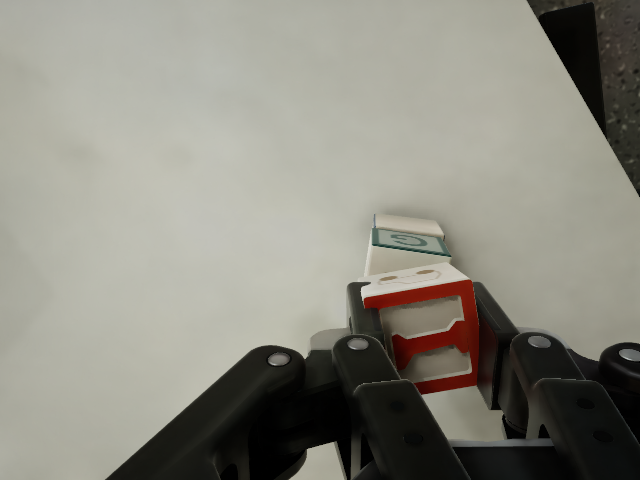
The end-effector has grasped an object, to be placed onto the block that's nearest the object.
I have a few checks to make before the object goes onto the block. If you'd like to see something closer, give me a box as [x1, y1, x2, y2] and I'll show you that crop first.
[310, 180, 500, 370]
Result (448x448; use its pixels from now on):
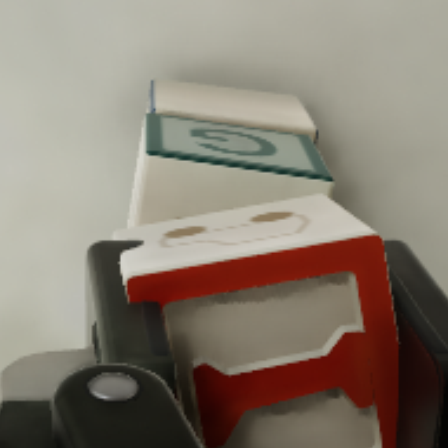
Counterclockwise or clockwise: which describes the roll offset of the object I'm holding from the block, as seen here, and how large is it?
Counterclockwise, 18°.
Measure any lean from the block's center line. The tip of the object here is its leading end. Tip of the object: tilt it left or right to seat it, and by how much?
Right by 6°
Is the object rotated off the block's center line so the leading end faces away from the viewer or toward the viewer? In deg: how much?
Away, 6°
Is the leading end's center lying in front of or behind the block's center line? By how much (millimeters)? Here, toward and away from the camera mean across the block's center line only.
0 mm
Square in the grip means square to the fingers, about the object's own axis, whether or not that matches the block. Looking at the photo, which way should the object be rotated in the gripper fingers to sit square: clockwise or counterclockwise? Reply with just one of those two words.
clockwise
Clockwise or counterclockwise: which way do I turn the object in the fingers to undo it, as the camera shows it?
clockwise
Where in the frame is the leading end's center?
[234, 315]
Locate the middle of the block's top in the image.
[224, 255]
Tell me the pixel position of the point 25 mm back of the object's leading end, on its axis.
[265, 367]
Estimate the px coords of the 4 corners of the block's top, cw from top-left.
[144, 150], [337, 178], [302, 357], [116, 328]
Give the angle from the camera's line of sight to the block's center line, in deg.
19°
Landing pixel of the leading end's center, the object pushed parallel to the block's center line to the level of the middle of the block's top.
[223, 253]
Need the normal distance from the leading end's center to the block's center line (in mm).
0 mm
